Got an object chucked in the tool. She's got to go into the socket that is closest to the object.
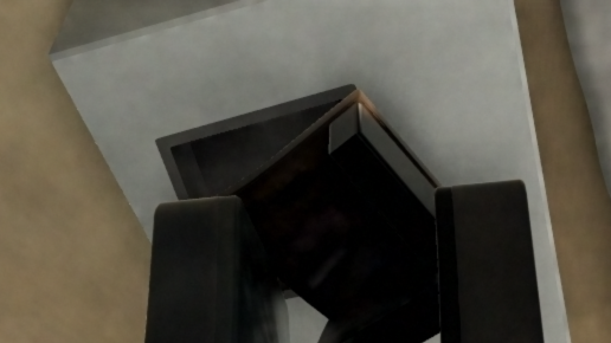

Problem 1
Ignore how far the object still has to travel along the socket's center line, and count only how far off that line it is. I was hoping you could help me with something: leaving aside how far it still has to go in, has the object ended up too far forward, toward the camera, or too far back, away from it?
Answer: forward
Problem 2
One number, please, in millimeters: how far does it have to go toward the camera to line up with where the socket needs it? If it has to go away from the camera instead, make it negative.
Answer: -5 mm
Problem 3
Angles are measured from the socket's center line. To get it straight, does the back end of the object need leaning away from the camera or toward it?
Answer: Away from the camera
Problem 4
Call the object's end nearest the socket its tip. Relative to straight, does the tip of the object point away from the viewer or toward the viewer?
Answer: away
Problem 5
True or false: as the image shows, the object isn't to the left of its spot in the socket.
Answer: True
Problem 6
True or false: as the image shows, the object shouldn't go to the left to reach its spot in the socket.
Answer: False
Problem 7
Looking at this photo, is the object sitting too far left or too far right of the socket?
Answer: It's sitting too far right.
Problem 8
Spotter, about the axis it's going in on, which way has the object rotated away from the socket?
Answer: Counterclockwise
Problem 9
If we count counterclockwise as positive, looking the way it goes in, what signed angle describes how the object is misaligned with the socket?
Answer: 23°
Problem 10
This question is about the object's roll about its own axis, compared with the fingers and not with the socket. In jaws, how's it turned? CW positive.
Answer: -30°
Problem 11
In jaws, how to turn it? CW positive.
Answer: +30°
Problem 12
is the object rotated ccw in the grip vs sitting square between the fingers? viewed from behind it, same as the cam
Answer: yes
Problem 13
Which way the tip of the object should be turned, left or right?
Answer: It should be turned to the left.
